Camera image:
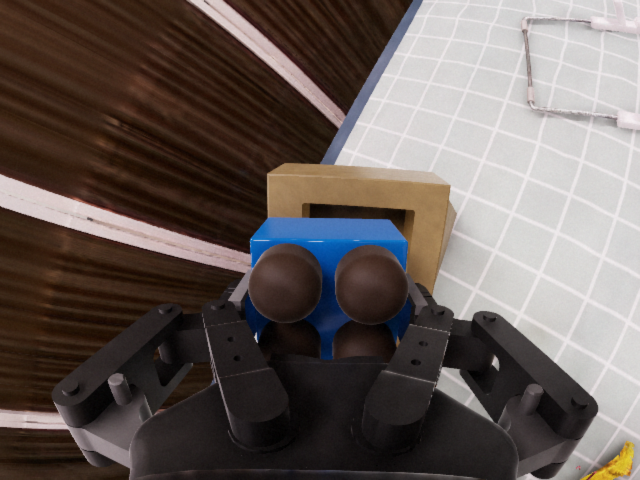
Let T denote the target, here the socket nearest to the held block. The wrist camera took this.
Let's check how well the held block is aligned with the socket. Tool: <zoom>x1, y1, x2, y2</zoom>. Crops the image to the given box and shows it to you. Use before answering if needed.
<zoom>130, 120, 450, 440</zoom>
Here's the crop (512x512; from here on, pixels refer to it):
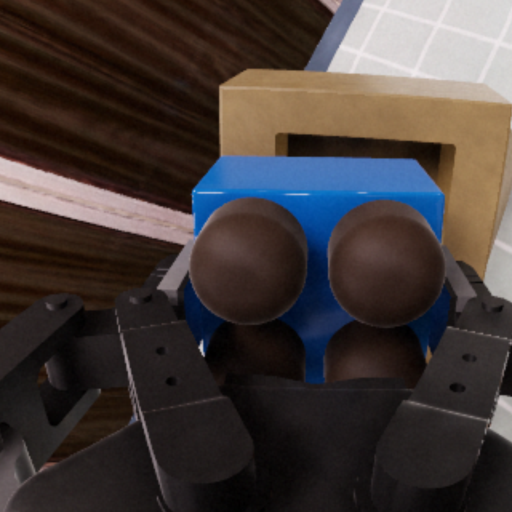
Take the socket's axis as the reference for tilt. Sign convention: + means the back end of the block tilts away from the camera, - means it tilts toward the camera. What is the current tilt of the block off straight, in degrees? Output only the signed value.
-5
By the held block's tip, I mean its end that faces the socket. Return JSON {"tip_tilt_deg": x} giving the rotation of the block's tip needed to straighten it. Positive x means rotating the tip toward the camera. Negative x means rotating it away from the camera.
{"tip_tilt_deg": 5}
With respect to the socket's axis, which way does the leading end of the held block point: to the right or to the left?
Left
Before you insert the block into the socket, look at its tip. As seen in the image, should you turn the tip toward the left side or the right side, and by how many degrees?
The right side, 5 degrees
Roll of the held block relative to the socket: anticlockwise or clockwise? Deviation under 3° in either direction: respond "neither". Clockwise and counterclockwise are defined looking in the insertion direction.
neither
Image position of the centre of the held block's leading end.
(316, 249)
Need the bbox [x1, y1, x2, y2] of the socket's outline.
[274, 132, 456, 299]
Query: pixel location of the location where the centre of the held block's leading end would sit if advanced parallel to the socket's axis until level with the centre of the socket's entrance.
(322, 220)
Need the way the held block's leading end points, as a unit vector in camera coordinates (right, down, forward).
[0.03, -0.28, 0.96]
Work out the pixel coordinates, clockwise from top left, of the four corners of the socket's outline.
(275, 132), (456, 144), (433, 299), (274, 288)
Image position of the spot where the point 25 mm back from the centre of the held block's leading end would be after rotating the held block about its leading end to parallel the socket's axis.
(308, 290)
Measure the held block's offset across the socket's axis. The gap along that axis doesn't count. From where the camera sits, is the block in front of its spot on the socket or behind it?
behind
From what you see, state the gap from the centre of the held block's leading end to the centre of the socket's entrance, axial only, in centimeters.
2.3
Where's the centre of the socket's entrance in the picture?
(360, 221)
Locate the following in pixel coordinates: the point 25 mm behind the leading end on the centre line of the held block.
(316, 284)
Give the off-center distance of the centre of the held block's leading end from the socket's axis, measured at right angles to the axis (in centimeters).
1.4
